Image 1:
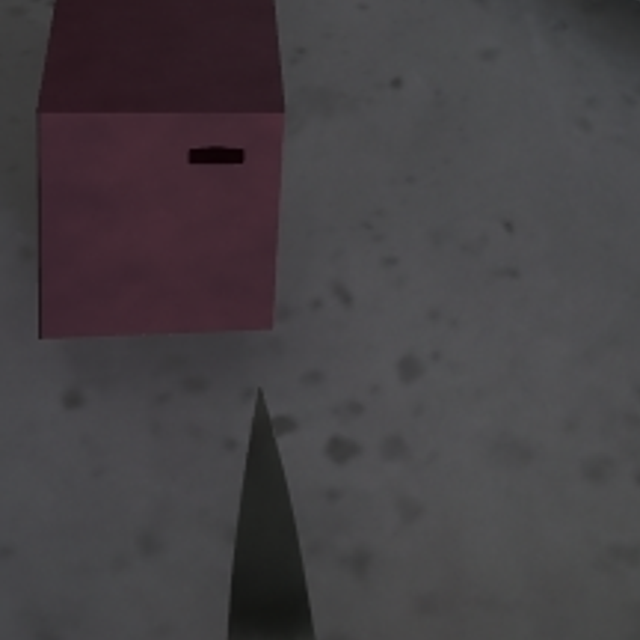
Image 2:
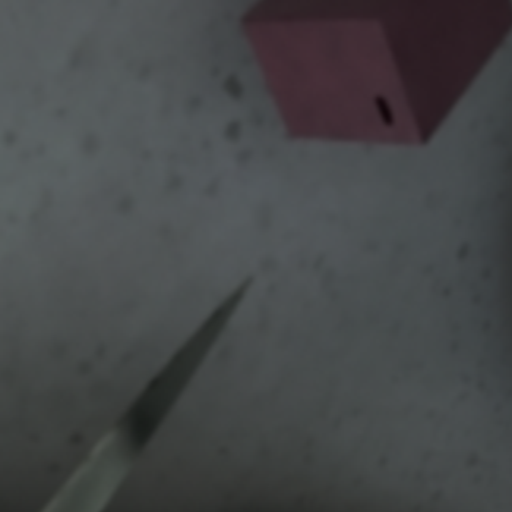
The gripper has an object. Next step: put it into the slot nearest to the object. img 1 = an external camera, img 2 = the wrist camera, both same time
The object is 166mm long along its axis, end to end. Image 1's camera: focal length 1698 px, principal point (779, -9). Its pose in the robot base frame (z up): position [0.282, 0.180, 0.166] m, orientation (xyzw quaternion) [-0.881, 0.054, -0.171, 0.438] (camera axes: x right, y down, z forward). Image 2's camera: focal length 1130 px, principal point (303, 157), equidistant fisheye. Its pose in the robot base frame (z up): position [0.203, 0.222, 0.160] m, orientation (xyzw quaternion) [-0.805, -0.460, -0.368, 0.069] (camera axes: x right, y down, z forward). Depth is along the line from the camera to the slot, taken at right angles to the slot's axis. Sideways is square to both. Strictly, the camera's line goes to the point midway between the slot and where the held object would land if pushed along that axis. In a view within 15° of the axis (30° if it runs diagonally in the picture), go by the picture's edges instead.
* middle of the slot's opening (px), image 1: (216, 155)
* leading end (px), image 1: (259, 389)
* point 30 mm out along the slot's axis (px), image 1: (220, 334)
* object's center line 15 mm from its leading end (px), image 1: (264, 502)
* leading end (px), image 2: (253, 274)
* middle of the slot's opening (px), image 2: (385, 110)
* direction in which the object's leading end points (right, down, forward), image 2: [0.47, -0.60, 0.65]
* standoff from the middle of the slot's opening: 33 mm
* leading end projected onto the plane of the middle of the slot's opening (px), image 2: (373, 127)
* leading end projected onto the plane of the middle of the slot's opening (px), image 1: (248, 183)

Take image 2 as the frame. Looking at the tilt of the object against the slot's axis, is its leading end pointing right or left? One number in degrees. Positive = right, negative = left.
-2

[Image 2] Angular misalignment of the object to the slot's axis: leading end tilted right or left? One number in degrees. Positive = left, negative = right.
2

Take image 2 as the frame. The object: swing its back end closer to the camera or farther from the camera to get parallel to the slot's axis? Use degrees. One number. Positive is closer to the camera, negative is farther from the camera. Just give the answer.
-3

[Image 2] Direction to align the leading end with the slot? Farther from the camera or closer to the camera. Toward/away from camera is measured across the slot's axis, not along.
closer

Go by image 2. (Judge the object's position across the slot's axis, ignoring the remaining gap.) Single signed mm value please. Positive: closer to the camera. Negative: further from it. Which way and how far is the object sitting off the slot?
-4

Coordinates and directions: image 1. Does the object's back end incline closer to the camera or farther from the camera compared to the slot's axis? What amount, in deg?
4° closer
